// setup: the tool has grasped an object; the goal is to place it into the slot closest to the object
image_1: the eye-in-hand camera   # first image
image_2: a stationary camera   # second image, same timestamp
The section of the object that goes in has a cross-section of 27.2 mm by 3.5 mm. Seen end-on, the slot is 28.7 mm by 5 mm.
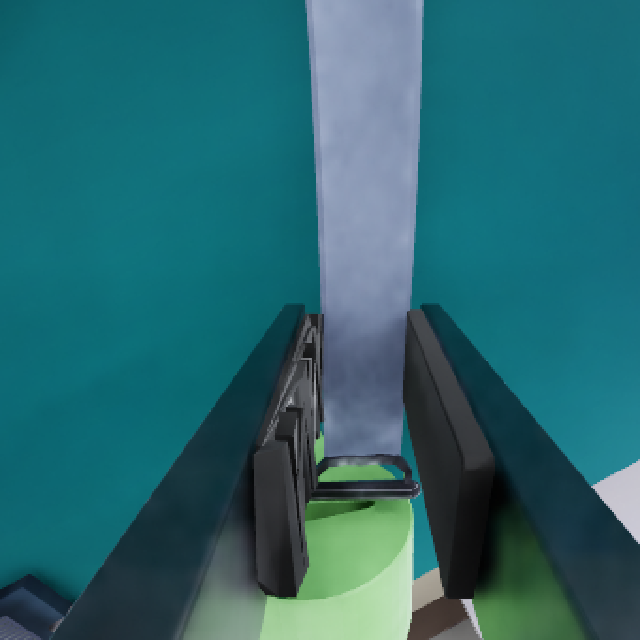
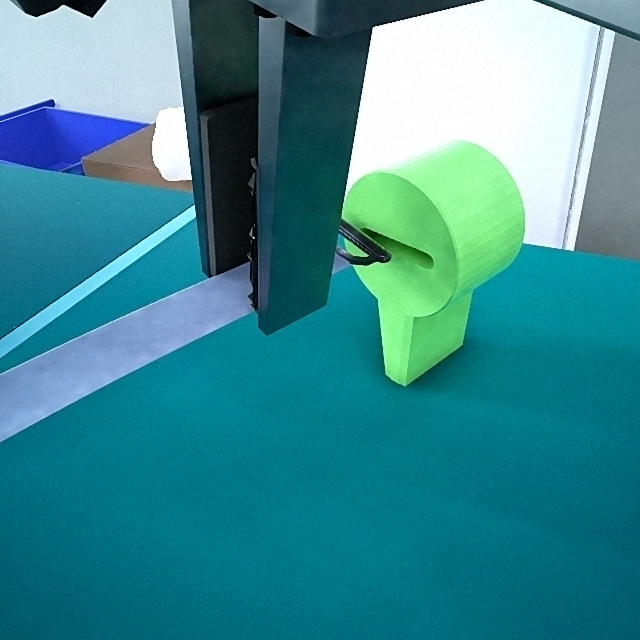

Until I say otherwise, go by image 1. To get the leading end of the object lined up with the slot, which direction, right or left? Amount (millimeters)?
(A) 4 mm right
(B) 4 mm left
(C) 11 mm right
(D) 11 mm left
D
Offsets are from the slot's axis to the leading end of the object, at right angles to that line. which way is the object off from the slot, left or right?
right
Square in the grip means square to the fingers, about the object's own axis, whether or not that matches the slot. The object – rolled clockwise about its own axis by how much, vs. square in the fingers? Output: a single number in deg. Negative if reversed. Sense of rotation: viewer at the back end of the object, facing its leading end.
+1
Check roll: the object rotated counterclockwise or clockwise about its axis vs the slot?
clockwise
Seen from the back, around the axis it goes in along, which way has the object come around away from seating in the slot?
Clockwise
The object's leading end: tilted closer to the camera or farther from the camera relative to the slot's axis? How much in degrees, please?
closer, 1°
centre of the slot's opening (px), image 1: (315, 511)
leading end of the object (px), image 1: (360, 498)
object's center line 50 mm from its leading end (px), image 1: (350, 285)
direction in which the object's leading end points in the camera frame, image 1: [0.04, 0.91, 0.40]
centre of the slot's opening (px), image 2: (394, 247)
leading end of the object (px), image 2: (361, 233)
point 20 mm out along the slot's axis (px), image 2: (345, 274)
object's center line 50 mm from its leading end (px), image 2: (222, 304)
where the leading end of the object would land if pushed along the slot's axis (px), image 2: (368, 230)
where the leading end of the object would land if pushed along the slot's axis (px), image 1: (361, 508)
